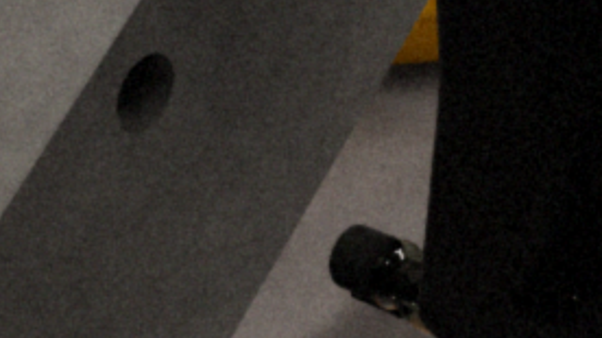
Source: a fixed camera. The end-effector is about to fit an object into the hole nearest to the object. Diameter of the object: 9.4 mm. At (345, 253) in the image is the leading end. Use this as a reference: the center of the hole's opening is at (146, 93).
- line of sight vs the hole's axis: 55 deg
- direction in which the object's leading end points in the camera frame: [-0.75, -0.29, 0.59]
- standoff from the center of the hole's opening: 31.9 mm
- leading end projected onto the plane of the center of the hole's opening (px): (144, 152)

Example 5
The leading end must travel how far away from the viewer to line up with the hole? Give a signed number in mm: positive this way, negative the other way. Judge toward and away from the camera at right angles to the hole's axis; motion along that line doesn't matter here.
-5.5

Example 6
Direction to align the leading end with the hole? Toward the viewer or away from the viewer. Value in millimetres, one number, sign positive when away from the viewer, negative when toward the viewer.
-5.5

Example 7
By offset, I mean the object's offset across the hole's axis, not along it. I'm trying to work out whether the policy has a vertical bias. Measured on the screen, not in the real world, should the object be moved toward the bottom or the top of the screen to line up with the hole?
Top

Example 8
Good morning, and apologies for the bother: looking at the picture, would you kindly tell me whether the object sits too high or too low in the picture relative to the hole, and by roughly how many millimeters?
Too low, by 7.0 mm

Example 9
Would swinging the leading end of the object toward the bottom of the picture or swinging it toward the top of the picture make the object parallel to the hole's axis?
up

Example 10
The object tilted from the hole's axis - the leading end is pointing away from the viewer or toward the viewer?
away

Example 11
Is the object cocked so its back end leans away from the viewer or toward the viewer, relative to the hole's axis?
toward
